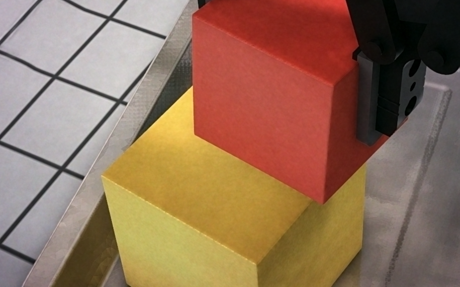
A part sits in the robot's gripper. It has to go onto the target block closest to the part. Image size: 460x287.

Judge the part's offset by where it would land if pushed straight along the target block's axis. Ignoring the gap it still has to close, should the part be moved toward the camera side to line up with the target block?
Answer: No
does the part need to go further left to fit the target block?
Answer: yes
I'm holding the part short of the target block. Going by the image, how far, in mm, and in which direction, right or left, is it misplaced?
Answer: 23.0 mm, right
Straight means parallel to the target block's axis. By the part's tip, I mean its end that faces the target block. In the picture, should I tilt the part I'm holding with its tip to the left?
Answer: No
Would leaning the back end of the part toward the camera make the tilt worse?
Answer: No
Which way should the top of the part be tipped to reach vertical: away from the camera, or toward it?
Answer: toward
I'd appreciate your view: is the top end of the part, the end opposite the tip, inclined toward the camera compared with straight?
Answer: No
